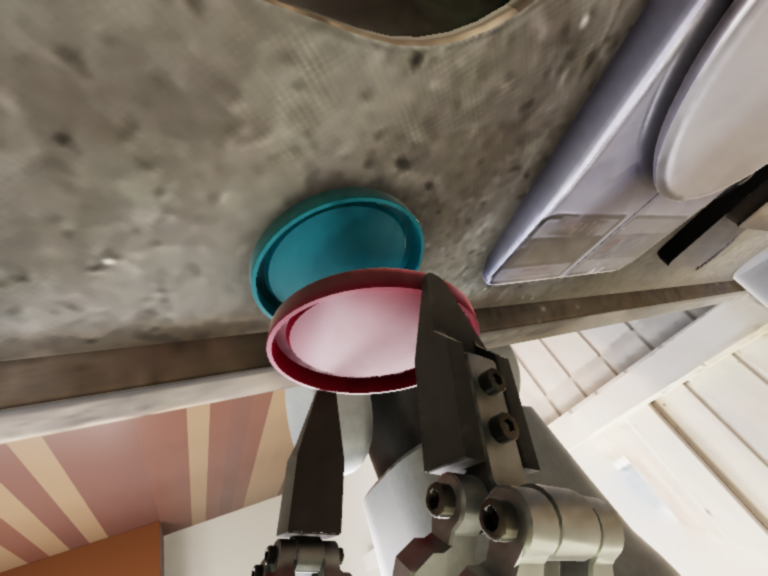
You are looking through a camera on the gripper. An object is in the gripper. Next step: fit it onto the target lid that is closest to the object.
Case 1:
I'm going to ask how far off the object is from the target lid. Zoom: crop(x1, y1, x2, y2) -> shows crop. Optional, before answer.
crop(190, 180, 510, 500)
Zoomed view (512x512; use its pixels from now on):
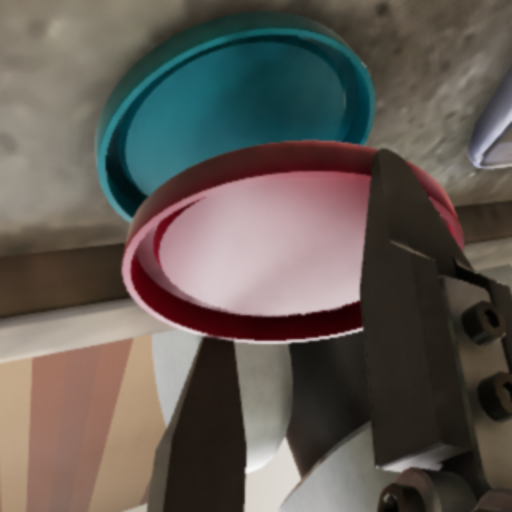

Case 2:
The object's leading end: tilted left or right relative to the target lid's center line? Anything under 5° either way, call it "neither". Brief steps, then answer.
Leading end at (294, 245)
10 mm back along its center line: (297, 280)
If it were straight, that would be at (309, 277)
The difference has a component of 12.3 px left
At about 4.15 px/mm, that's 12.3 / 4.15 = 3.0 mm
Its rear end leans asin(3.0 / 10) = 17° that way, so its leading end points right
=> right

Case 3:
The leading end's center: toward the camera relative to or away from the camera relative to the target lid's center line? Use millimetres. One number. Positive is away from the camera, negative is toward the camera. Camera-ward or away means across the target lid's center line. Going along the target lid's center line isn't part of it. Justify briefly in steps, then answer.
Leading end at (294, 245), target lid at (248, 150)
Gap along the axis ≈ 33.5 mm
Pushed straight on, it lands at (251, 153)
Its miss has a component of 3.7 px away from the camera
Scale that way ≈ 2.27 px/mm
Offset = 3.7 / 2.27 = 1.6 mm
=> 1.6
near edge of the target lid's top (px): (197, 43)
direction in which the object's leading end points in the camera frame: [-0.09, -0.78, 0.62]
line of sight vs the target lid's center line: 49°
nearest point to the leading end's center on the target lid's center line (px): (291, 243)
